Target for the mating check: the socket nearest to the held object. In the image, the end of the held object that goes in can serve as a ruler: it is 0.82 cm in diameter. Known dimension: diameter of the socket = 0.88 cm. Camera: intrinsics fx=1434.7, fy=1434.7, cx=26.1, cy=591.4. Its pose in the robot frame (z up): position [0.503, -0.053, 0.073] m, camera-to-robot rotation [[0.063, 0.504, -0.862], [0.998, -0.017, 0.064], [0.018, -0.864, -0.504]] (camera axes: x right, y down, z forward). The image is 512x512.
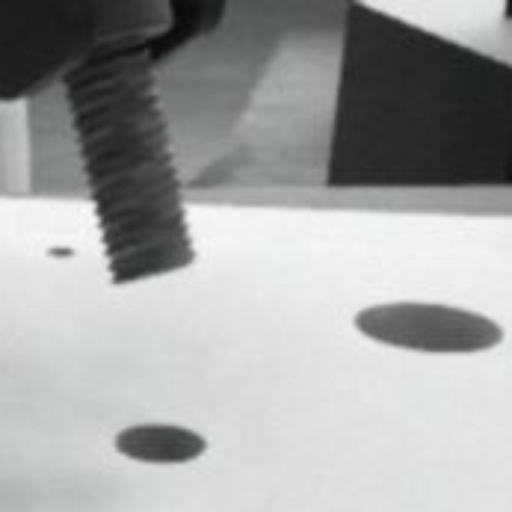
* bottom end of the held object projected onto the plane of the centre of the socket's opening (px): x=144, y=447
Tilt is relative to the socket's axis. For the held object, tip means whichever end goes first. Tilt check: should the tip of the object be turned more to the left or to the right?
left
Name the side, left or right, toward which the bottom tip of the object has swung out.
right
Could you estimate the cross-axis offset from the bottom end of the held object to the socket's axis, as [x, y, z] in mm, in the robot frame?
[-1.2, 1.7, 0.0]
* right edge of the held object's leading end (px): x=200, y=261
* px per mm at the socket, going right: 10.3
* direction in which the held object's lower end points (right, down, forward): [0.26, 0.93, 0.25]
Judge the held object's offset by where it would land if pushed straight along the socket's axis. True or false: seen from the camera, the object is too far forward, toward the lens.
True
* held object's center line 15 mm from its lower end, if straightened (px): x=166, y=102
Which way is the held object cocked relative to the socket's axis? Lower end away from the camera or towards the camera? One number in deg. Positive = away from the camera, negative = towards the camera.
-14
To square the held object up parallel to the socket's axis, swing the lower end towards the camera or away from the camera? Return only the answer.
away
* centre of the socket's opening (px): x=159, y=442
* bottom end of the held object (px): x=155, y=273
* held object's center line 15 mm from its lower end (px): x=115, y=105
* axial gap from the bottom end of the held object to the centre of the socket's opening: 17 mm
